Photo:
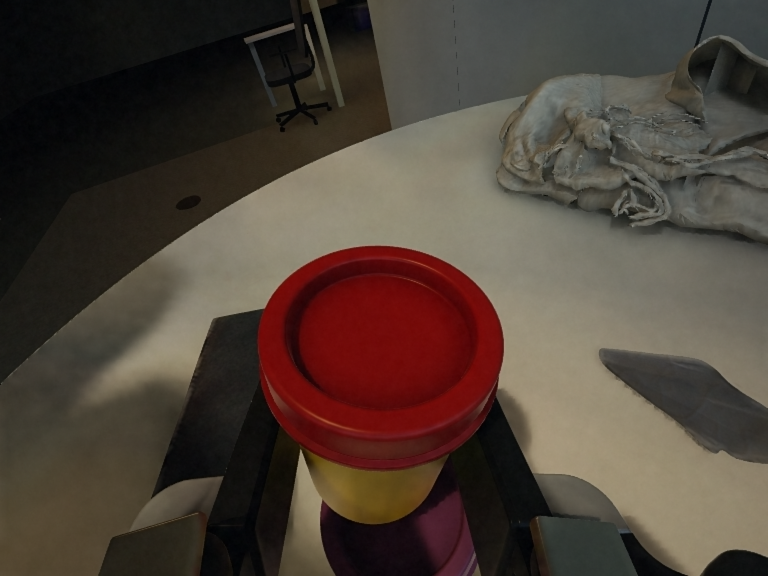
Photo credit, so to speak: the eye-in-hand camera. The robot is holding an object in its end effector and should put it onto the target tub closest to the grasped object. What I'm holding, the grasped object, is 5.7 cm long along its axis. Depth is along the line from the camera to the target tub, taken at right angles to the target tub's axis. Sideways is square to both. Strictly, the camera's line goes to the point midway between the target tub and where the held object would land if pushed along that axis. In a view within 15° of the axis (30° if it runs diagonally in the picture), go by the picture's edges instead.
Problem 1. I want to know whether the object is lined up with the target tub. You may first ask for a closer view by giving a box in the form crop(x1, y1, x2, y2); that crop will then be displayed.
crop(150, 196, 530, 576)
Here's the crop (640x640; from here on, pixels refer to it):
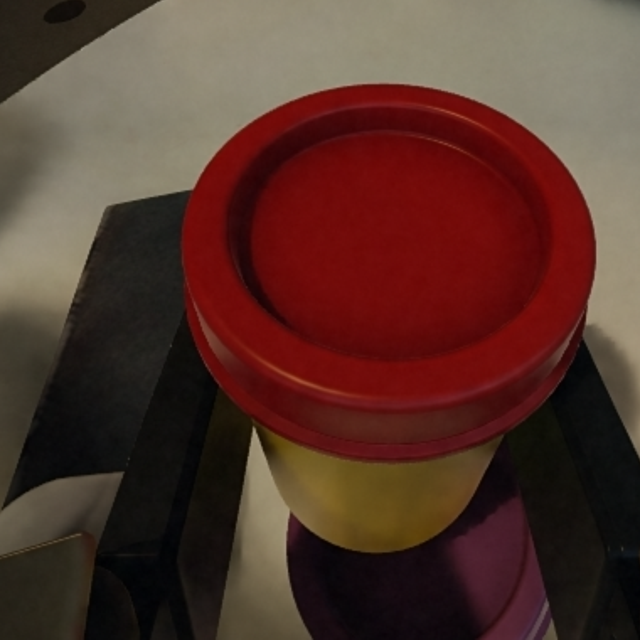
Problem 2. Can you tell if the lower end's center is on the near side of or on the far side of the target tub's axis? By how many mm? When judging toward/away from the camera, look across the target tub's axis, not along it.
Far side, 9.5 mm
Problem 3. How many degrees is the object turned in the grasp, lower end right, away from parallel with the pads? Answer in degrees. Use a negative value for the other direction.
-1
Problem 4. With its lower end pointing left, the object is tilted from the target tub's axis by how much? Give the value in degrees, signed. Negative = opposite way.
12
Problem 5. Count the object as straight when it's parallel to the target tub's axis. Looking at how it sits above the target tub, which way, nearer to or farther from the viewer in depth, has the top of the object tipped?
Toward the viewer
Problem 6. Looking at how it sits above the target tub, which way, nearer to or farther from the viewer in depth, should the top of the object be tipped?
Away from the viewer
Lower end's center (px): (377, 430)
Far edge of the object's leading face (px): (332, 341)
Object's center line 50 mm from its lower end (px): (389, 247)
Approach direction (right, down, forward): [0.20, 0.71, 0.68]
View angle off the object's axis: 22°
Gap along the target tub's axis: 16.0 mm
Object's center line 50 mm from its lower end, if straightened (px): (281, 246)
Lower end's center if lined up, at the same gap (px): (397, 486)
